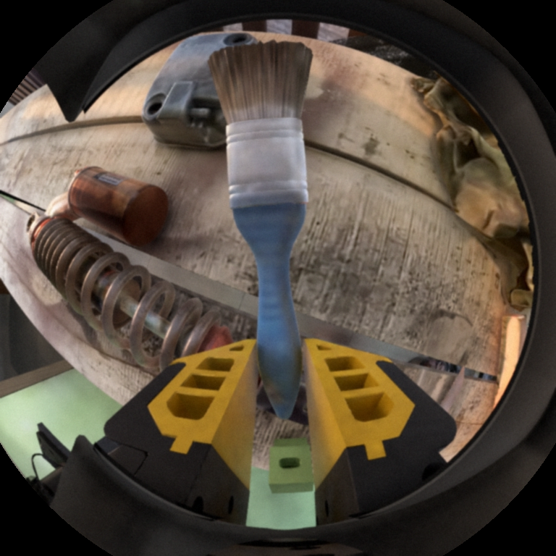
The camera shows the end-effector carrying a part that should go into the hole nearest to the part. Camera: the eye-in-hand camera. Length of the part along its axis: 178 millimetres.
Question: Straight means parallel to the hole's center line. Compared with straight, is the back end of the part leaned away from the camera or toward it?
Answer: Away from the camera

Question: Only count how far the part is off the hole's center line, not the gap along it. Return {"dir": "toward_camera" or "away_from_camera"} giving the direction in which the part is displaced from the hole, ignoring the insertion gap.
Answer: {"dir": "away_from_camera"}

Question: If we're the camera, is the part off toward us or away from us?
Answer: away from us
